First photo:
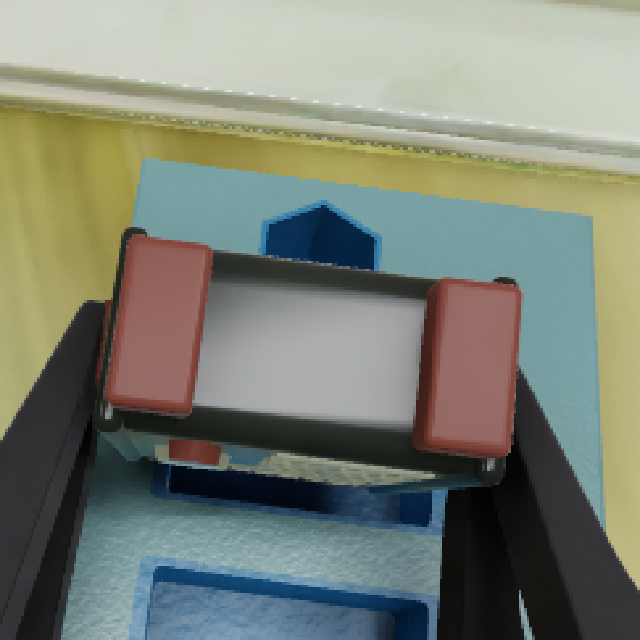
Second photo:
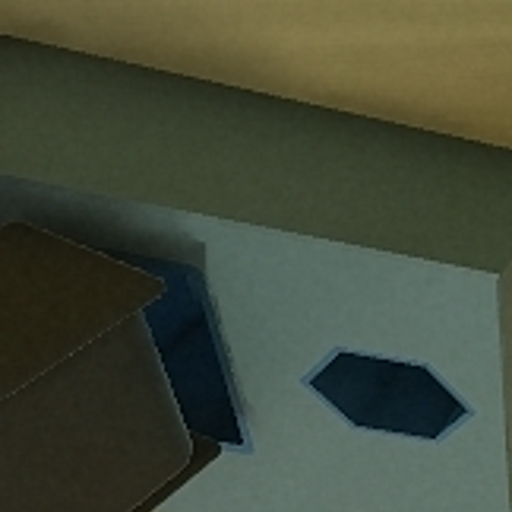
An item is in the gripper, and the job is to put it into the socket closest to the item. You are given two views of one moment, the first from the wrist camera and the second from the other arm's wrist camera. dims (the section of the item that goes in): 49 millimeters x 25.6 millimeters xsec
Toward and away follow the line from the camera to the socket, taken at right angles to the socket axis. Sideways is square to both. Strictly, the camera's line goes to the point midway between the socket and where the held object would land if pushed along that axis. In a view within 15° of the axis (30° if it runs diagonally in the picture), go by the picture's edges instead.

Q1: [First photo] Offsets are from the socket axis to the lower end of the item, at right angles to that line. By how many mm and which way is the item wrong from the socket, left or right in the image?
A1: 10 mm left
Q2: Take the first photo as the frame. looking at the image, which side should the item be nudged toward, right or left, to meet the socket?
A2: right
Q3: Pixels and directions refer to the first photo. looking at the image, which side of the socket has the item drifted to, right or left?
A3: left
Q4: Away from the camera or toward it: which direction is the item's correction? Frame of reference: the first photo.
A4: Toward the camera.
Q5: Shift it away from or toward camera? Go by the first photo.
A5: Toward
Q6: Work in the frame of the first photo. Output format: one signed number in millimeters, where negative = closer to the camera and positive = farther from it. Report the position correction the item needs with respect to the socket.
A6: -1
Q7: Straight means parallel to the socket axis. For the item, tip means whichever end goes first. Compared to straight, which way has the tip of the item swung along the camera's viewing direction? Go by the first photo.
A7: Away from the camera
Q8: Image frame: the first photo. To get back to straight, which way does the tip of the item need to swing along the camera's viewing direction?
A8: Toward the camera
